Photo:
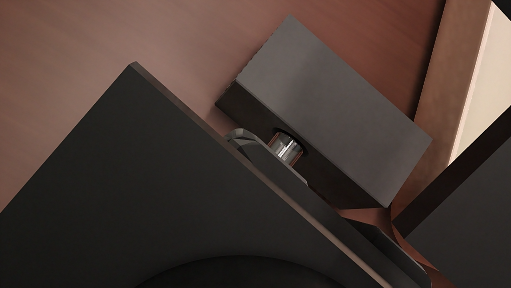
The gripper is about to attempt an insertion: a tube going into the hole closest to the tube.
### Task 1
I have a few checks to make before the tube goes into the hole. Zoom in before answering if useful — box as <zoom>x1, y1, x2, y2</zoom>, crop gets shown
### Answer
<zoom>230, 90, 330, 190</zoom>
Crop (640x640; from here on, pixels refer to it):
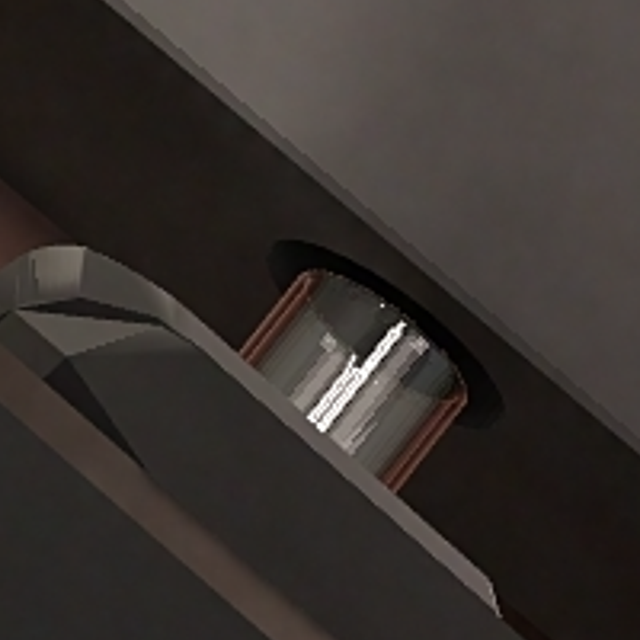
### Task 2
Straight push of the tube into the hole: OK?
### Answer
Yes. It's lined up and straight, so guide it straight in.
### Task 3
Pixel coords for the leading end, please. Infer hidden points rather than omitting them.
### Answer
(383, 337)
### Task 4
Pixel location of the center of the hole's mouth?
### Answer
(383, 335)
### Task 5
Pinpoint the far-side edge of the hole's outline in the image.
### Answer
(357, 369)
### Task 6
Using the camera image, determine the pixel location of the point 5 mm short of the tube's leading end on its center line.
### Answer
(331, 404)
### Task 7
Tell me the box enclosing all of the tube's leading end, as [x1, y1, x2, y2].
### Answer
[300, 268, 468, 405]
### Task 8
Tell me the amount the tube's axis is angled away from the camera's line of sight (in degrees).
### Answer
72.6 degrees
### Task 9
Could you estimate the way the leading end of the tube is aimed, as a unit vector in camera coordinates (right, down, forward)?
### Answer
[0.61, -0.75, 0.26]
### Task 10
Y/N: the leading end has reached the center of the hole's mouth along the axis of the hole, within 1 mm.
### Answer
Yes
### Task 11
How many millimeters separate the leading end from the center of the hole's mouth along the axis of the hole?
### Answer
0.2 mm
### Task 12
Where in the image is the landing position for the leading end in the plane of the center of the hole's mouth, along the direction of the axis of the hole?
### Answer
(385, 335)
